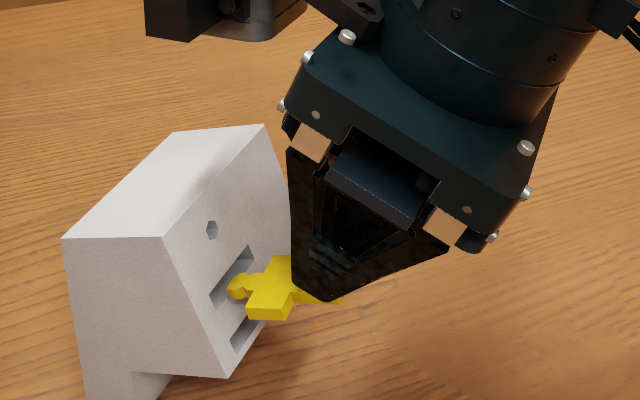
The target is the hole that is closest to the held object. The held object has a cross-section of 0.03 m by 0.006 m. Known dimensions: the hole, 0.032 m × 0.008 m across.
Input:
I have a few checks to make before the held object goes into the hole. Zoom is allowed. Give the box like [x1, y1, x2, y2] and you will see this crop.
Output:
[190, 200, 350, 360]
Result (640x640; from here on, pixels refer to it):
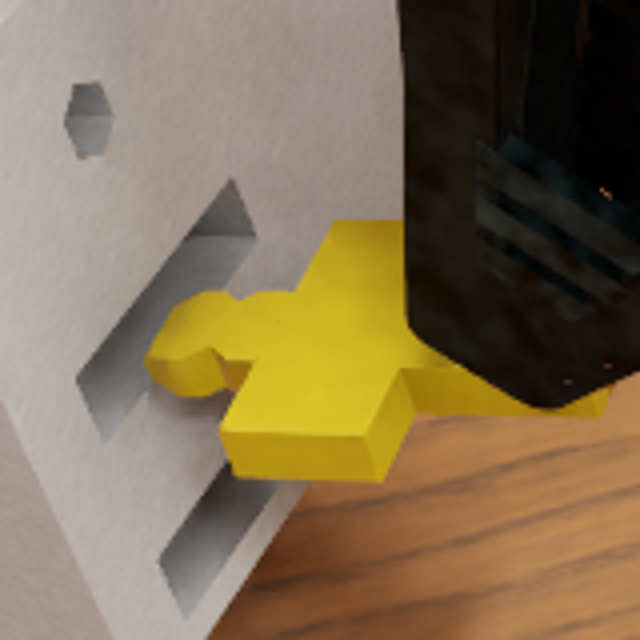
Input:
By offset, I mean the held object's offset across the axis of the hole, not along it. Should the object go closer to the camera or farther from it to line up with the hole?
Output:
Farther
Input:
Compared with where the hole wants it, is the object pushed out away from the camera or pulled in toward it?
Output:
Pulled in
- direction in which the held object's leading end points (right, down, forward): [-0.92, 0.02, 0.40]
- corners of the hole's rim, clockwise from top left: [232, 175], [259, 240], [104, 445], [74, 378]
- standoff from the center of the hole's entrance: 3 mm
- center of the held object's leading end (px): [161, 342]
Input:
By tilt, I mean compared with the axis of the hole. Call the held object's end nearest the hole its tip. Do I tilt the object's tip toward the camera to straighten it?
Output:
No.
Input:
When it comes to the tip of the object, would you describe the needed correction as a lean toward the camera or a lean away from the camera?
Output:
Away
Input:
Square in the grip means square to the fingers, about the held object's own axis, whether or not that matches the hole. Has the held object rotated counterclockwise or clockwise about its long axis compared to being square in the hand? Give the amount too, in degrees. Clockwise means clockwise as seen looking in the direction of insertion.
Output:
7° counterclockwise
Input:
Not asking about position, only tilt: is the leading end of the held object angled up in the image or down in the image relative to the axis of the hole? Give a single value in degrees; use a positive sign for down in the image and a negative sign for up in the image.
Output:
0
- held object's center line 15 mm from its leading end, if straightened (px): [294, 344]
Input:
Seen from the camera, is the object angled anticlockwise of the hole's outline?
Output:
Yes
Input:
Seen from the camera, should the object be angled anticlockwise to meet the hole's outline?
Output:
No
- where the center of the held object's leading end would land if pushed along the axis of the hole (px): [134, 342]
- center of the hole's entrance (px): [170, 306]
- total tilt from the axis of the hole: 6°
